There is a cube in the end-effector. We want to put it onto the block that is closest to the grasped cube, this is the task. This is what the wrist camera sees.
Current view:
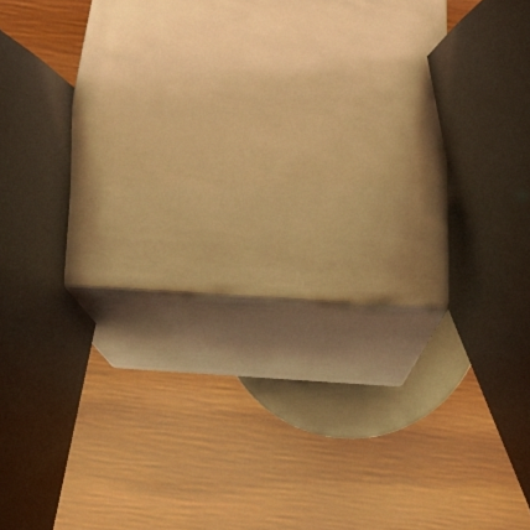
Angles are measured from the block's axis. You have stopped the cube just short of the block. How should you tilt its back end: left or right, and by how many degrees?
Right, 2°
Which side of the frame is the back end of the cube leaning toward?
Left
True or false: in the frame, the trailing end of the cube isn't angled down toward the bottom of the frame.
True
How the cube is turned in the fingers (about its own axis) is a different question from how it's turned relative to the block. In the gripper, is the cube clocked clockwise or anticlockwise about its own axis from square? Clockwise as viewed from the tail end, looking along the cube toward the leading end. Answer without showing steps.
clockwise
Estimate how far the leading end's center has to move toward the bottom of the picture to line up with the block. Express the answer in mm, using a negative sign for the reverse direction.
+6
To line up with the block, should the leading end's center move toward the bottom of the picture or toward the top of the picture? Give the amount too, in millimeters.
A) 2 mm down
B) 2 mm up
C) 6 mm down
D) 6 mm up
C
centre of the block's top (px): [351, 299]
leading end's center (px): [266, 246]
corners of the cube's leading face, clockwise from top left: [147, 123], [406, 138], [404, 388], [111, 368]
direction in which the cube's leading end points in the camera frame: [0.02, 0.40, 0.91]
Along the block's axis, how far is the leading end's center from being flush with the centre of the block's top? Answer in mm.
Hard to tell from nearly end-on: roughly 0 to 7 mm. A look from the side would help.
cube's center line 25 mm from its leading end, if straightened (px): [272, 234]
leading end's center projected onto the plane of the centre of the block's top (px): [266, 248]
